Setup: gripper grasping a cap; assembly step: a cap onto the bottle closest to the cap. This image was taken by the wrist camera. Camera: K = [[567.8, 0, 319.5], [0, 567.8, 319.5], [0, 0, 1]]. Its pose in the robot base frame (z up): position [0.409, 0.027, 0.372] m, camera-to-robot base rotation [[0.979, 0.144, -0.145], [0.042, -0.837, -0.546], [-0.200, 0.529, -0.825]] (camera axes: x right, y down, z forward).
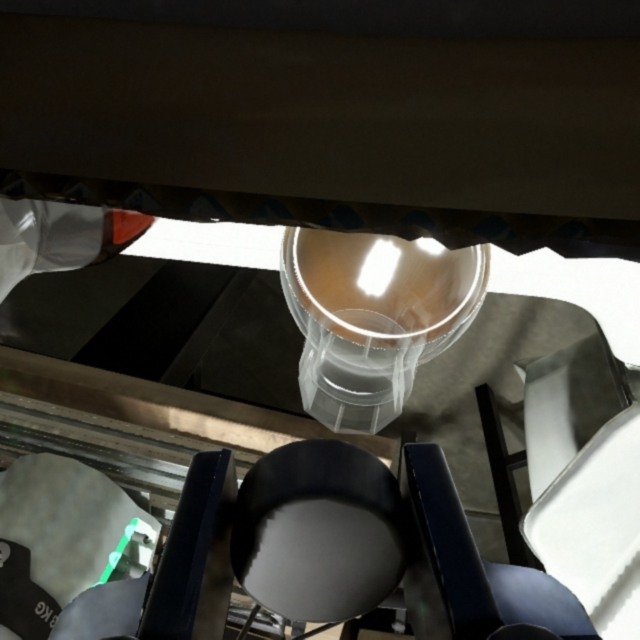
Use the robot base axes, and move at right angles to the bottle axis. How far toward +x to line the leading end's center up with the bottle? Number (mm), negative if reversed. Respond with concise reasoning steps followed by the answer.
Move to the right ≈ 0.4 mm, along [0.99, -0.12, 0.00]
Move further from the camera ≈ 0.3 mm, along [-0.12, -0.99, 0.00]
x: 0.4 × 0.99 + 0.3 × -0.12 = 0.4 mm
Final answer: 0.4
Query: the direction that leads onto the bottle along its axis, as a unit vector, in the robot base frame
[0.00, 0.00, -1.00]
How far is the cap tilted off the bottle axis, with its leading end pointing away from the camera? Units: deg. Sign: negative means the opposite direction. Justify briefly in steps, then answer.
Leading end at [319, 506]
10 mm back along its center line: [319, 548]
If it were straight, that would be at [307, 554]
The difference has a component of 7.0 px nearer to the camera
At about 3.64 px/mm, that's 7.0 / 3.64 = 1.9 mm
Its back end leans asin(1.9 / 10) = 11° that way, so its leading end points further from the camera
Final answer: 11
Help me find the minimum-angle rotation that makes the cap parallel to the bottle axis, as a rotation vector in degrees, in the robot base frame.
[10, -11, 0]
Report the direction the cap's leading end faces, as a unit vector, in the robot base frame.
[-0.19, -0.17, -0.97]
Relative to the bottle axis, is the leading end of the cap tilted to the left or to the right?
Left
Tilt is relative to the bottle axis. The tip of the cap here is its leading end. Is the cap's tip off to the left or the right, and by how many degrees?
The left, 10°
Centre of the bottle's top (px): [349, 396]
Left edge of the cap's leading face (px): [237, 493]
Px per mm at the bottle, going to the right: 4.4
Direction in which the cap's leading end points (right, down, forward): [0.00, -0.40, 0.92]
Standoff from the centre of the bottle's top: 31.8 mm
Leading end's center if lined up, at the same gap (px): [321, 508]
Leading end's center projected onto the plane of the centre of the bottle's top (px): [347, 394]
